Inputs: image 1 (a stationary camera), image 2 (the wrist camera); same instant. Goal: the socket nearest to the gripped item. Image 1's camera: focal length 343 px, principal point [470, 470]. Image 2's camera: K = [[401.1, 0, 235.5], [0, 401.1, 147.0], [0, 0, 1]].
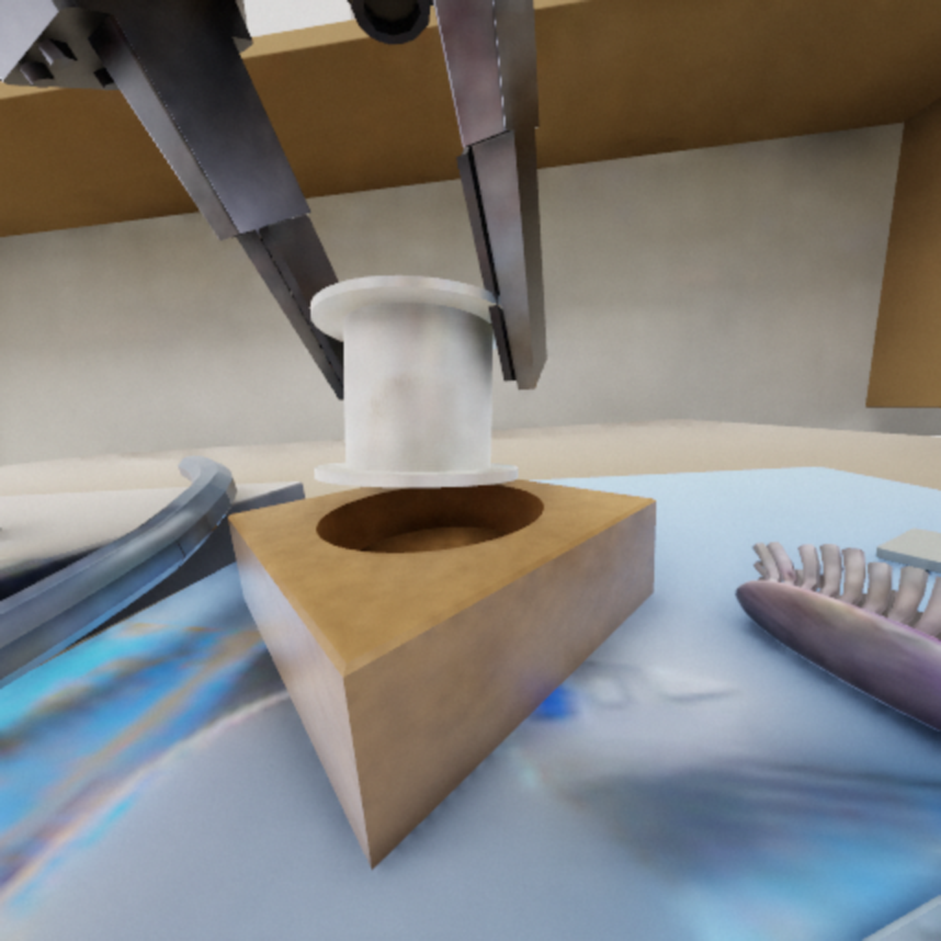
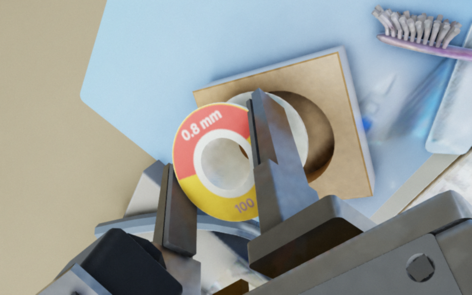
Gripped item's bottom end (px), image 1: [420, 475]
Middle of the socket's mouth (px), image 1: [433, 507]
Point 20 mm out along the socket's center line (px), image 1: [425, 421]
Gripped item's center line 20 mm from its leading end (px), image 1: [420, 396]
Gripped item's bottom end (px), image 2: [258, 142]
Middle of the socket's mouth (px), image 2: [282, 141]
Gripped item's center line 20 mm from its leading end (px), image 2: [242, 152]
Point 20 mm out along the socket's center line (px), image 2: [271, 156]
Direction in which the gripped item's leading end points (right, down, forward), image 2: [0.40, -0.24, 0.88]
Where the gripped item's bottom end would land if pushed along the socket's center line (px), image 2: [261, 138]
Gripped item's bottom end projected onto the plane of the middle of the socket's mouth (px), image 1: [422, 498]
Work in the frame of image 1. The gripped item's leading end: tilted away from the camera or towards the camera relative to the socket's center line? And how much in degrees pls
5° towards
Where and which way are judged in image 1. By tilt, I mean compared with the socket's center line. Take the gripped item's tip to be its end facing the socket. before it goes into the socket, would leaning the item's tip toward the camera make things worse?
yes
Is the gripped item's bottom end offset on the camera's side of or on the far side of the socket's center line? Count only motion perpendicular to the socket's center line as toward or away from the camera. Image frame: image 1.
Far side
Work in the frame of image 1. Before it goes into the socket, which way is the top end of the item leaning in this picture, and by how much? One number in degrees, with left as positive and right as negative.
-5°
